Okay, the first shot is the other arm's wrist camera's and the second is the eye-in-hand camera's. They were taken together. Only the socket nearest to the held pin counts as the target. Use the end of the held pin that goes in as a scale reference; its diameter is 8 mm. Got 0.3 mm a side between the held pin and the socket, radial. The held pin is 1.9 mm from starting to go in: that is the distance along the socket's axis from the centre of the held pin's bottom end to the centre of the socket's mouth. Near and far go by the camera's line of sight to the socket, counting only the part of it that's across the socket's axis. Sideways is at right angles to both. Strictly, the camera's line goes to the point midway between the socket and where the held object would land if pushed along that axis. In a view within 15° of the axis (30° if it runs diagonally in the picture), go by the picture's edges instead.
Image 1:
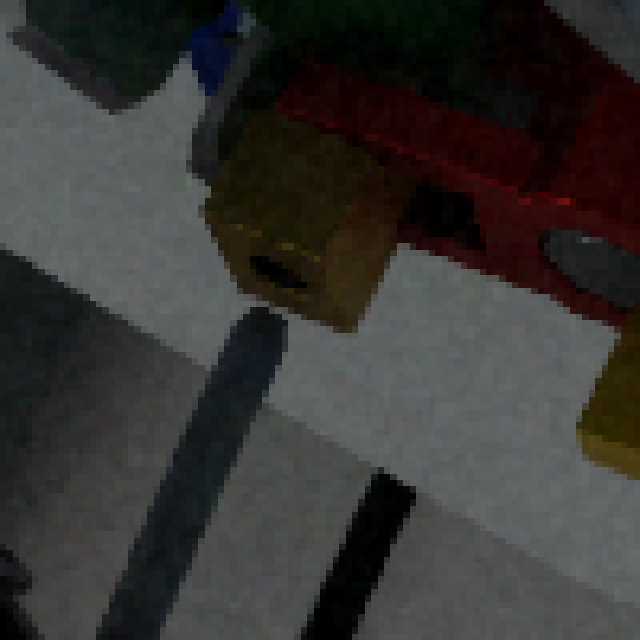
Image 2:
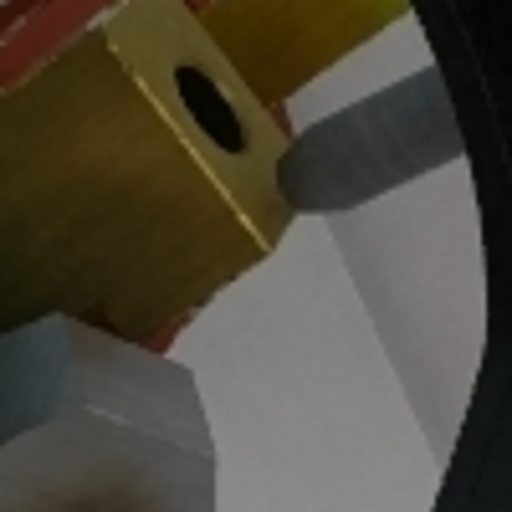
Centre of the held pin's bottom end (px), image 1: (271, 312)
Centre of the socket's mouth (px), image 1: (277, 276)
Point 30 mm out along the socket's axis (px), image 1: (174, 482)
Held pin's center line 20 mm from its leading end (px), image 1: (208, 450)
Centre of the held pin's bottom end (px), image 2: (288, 187)
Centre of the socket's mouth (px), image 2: (212, 107)
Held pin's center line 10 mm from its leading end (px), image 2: (388, 138)
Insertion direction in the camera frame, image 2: [-0.79, 0.58, 0.21]
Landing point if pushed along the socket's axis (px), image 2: (271, 199)
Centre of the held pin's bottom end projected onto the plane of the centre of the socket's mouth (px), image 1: (277, 300)

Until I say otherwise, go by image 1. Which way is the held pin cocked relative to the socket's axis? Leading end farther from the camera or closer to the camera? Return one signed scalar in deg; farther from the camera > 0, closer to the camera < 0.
-8.5

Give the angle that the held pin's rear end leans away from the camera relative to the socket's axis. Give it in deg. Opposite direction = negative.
8.5

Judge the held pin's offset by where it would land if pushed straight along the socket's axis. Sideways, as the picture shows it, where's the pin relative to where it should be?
Too far right

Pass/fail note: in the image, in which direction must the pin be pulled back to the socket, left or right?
Left

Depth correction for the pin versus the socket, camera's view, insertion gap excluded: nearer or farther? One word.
nearer

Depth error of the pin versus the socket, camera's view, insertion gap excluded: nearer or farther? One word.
farther
